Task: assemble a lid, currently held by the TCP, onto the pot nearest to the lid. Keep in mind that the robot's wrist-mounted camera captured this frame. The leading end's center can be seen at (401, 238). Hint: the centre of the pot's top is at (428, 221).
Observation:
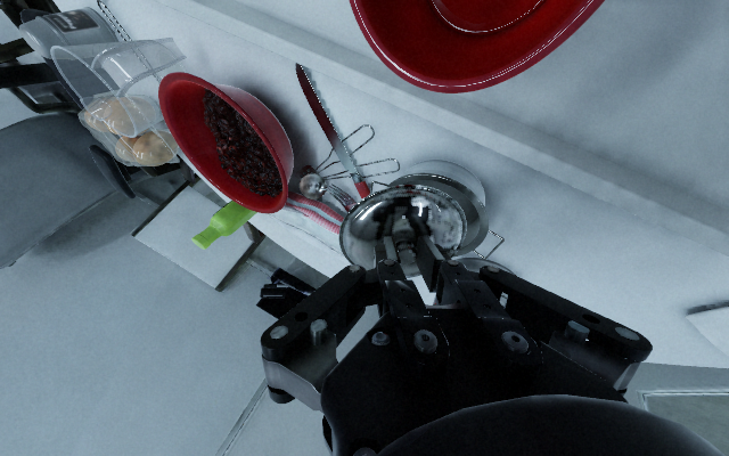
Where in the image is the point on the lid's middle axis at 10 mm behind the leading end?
(403, 247)

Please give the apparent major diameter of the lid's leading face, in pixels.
128 px

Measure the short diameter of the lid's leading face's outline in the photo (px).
92 px

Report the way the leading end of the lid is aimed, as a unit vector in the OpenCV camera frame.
[-0.01, -0.65, 0.76]

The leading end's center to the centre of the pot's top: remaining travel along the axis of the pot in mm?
45.8 mm

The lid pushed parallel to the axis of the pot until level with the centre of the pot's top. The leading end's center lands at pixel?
(419, 201)

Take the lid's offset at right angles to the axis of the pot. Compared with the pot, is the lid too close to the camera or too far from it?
Too close

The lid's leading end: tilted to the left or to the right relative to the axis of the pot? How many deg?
Left, 25°

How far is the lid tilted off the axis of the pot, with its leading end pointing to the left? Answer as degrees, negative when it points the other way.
25

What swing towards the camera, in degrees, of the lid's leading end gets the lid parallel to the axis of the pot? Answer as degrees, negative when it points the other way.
11

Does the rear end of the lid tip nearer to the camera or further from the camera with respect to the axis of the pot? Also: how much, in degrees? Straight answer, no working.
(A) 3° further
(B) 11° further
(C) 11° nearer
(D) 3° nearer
C
